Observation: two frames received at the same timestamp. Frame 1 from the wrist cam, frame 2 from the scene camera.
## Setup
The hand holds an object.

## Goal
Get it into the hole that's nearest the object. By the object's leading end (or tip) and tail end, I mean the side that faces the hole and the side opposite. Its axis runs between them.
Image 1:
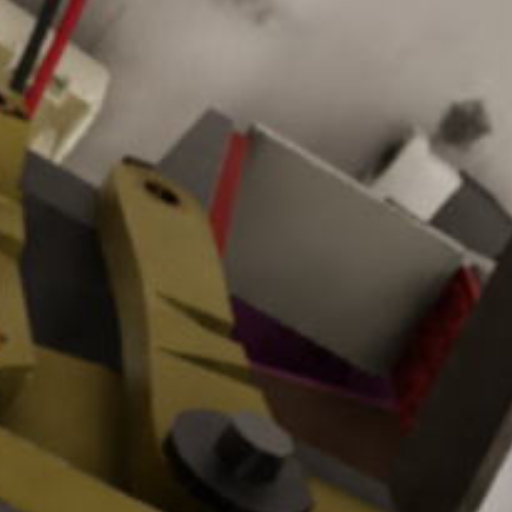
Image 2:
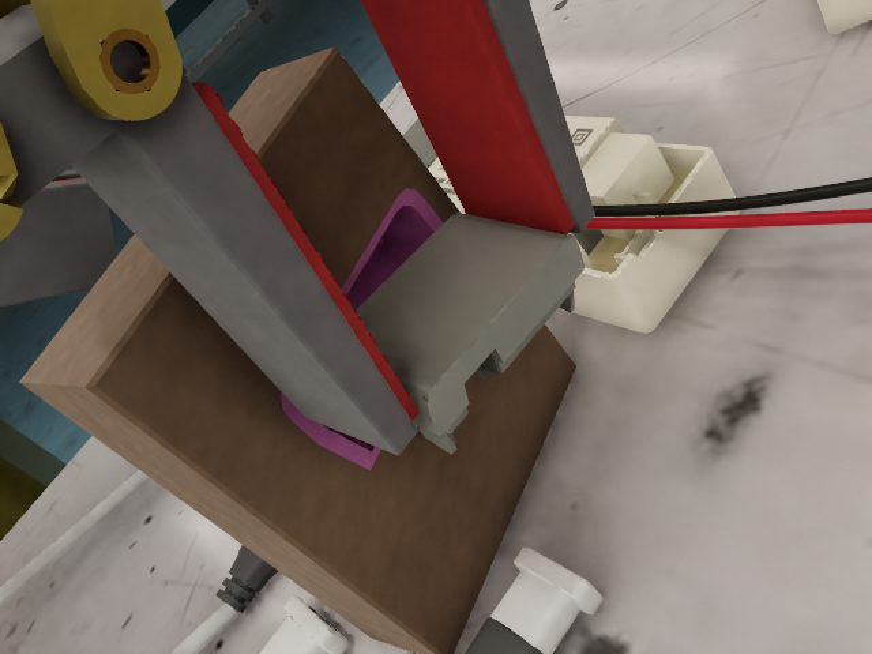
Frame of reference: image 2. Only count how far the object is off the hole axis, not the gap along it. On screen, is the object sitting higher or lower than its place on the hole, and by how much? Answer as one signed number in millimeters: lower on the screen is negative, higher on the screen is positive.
+2.6 mm
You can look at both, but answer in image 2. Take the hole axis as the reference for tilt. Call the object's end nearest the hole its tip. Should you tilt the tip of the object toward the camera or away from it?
away
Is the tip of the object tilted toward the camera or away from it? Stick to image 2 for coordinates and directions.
toward
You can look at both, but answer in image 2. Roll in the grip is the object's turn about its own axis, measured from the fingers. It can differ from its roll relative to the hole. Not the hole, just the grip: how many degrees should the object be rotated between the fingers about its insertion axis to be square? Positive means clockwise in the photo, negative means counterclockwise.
-3°
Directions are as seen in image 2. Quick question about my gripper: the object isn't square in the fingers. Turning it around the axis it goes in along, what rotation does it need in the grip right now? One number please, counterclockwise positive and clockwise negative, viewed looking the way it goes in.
3°
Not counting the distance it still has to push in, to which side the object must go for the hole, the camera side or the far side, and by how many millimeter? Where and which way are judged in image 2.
To the far side, 1.4 mm.
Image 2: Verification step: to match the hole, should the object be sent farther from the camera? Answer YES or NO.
YES
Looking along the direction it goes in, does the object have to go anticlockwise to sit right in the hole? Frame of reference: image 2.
Yes
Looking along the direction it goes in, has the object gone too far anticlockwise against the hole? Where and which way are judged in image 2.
No
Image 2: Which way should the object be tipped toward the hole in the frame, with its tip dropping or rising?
dropping
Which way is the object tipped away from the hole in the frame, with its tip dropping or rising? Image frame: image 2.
rising
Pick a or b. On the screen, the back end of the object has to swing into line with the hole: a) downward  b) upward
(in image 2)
b
